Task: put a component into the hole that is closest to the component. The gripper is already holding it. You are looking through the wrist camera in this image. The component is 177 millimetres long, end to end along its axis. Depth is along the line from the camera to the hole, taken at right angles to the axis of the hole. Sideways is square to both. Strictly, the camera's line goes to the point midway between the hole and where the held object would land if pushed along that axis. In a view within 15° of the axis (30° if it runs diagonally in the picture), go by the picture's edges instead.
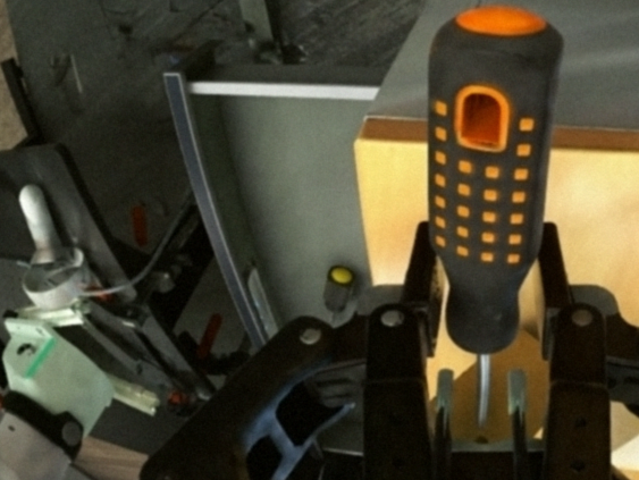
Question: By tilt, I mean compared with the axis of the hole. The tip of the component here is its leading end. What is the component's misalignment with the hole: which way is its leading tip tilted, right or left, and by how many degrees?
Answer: Right, 16 degrees
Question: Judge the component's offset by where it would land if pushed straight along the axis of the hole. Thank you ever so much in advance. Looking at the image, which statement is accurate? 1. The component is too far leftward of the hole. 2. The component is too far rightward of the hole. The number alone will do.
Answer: 1
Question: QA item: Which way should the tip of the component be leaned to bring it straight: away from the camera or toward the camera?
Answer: The tip should be leaned 12° toward the camera.
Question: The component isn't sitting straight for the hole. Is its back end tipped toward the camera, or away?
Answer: Toward
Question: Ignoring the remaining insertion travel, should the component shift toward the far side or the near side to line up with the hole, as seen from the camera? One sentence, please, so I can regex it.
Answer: It should shift toward the near side.
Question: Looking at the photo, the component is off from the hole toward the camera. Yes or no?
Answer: No
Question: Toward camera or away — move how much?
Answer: 3.6 mm toward the camera.
